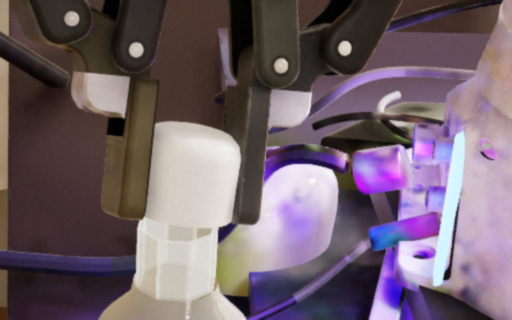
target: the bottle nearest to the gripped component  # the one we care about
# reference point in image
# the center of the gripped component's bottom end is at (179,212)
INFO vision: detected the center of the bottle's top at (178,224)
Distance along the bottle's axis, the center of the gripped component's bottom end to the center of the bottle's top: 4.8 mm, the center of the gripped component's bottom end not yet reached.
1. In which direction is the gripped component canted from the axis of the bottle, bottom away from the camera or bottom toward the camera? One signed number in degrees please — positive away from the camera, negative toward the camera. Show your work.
If it were straight, the gripped component would be seen about 62° from end-on
It's seen about 74° from end-on
Its top leans 74 - 62 = 12° away from the camera, so its bottom points toward the camera
=> -12
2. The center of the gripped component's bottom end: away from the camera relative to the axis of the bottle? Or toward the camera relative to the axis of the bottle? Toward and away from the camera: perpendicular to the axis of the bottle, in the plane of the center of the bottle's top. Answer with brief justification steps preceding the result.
Bottom at (179,212), bottle at (178,224)
Gap along the axis ≈ 4.8 mm
Pushed straight on, it lands at (179,227)
Its miss has a component of 3.2 px toward the camera
Scale that way ≈ 1.71 px/mm
Offset = 3.2 / 1.71 = 1.9 mm
=> toward
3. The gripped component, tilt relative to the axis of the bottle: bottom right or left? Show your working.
Bottom at (179,212)
20 mm back along its center line: (191,142)
If it were straight, that would be at (182,146)
The difference has a component of 9.2 px right
At about 3.7 px/mm, that's 9.2 / 3.7 = 2.5 mm
Its top leans asin(2.5 / 20) = 7° that way, so its bottom points left
=> left
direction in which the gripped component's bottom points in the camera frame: [-0.17, 0.96, 0.24]
